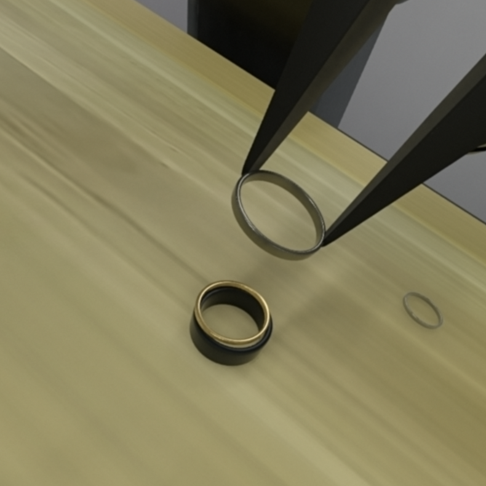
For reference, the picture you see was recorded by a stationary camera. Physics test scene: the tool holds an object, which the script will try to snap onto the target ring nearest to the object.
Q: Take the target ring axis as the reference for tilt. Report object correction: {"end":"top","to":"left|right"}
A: {"end":"top","to":"left"}
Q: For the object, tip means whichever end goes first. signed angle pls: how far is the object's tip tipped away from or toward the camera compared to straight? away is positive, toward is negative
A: +7°
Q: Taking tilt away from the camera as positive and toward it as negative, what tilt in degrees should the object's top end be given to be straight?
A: +7°
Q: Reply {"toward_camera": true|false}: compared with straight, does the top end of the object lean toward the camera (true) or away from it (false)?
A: {"toward_camera": true}
